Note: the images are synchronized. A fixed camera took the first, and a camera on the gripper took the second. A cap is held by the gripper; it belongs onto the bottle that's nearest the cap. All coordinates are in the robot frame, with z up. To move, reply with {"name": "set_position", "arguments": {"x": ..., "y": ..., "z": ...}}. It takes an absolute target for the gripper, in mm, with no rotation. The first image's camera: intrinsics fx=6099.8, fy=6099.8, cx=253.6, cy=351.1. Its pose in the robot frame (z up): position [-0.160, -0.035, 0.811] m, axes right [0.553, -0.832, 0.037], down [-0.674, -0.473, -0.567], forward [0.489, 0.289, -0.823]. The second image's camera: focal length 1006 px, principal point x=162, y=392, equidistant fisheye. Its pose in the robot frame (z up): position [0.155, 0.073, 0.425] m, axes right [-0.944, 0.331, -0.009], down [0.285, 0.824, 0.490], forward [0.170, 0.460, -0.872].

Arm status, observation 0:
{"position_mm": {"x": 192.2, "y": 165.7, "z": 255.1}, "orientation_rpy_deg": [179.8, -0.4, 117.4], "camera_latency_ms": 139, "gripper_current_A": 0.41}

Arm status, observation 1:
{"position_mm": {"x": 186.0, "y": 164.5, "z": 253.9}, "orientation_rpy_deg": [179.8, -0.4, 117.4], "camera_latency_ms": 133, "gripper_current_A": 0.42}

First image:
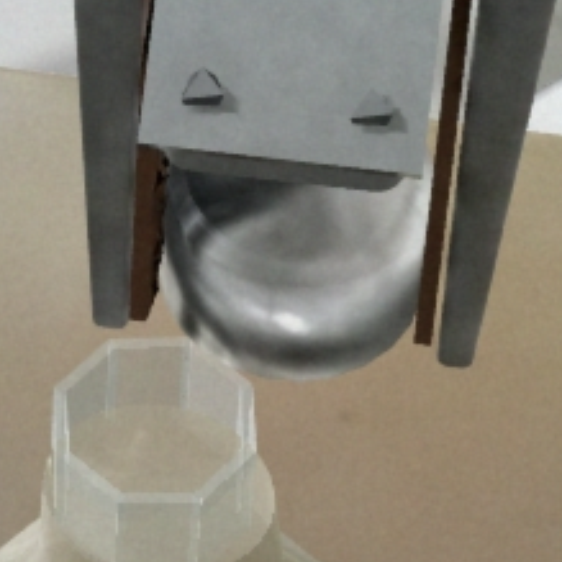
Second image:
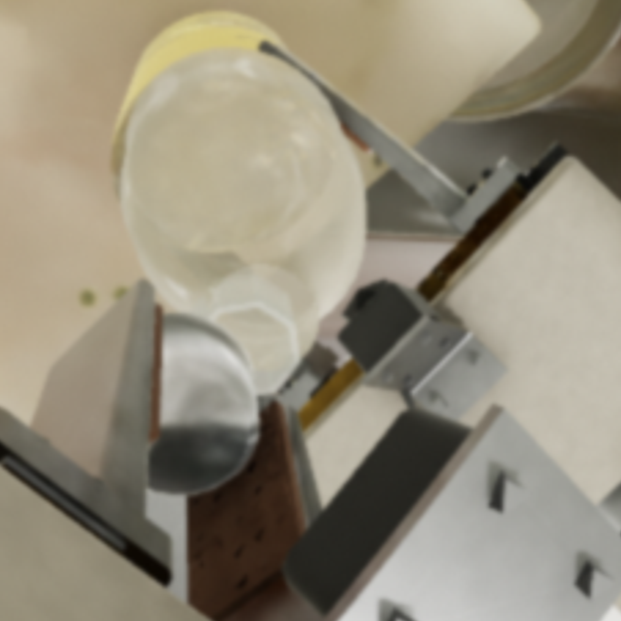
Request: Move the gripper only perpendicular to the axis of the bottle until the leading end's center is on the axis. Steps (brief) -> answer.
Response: Now at {"x": 186.0, "y": 164.5, "z": 253.9}
Move by {"x": -12.8, "y": 9.4, "z": 0.0}
x: 186.0 - 12.8 = 173.2
y: 164.5 + 9.4 = 173.9
z: 253.9 + 0.0 = 253.9
Final answer: {"name": "set_position", "arguments": {"x": 173.2, "y": 173.9, "z": 253.9}}
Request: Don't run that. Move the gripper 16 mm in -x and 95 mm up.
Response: {"name": "set_position", "arguments": {"x": 170.0, "y": 164.5, "z": 348.9}}
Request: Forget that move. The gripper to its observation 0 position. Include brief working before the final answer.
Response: Now at {"x": 186.0, "y": 164.5, "z": 253.9}
Move by {"x": 6.2, "y": 1.2, "z": 1.2}
x: 186.0 + 6.2 = 192.2
y: 164.5 + 1.2 = 165.7
z: 253.9 + 1.2 = 255.1
Final answer: {"name": "set_position", "arguments": {"x": 192.2, "y": 165.7, "z": 255.1}}
